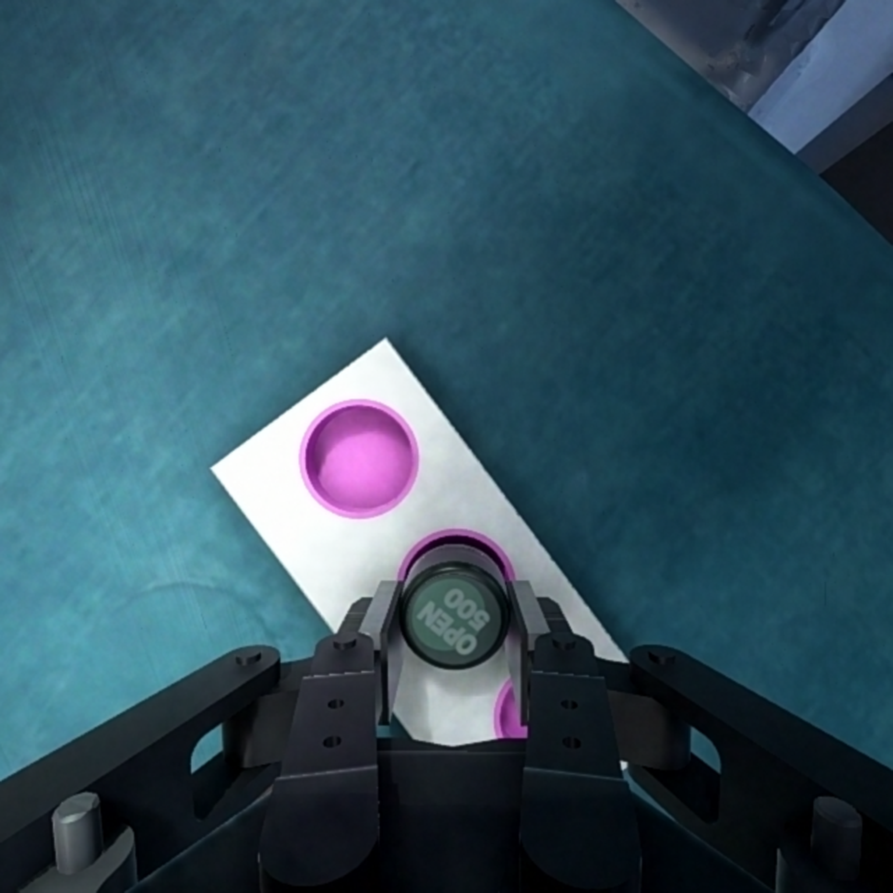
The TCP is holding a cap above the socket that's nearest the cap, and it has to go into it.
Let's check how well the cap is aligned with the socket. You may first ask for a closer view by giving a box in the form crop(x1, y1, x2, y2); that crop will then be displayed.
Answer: crop(340, 490, 520, 670)
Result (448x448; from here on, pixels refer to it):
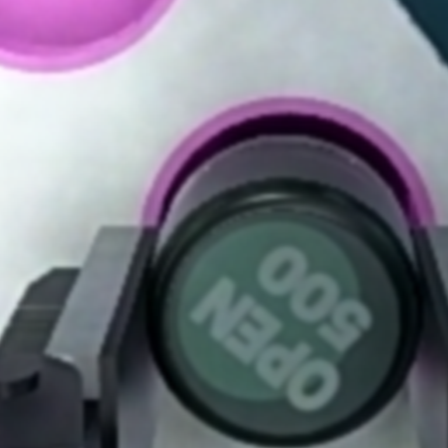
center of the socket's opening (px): x=288, y=246
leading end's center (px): x=285, y=256
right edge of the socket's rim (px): x=422, y=246
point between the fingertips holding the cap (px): x=285, y=329
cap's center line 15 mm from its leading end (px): x=284, y=307
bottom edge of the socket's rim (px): x=288, y=381
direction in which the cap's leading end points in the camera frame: [0.02, -0.09, 1.00]
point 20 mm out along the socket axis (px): x=293, y=296
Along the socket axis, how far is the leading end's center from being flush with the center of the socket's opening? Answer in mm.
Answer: Hard to tell from nearly end-on: about 0 to 13 mm. A look from the side would settle it.
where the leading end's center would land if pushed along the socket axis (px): x=284, y=248
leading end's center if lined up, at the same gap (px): x=289, y=254
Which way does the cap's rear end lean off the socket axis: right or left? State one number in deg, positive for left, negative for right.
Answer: 2
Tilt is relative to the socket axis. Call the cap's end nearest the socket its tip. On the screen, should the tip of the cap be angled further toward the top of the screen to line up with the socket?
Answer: No
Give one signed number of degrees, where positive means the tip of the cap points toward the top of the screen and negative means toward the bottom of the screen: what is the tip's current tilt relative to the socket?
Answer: 5
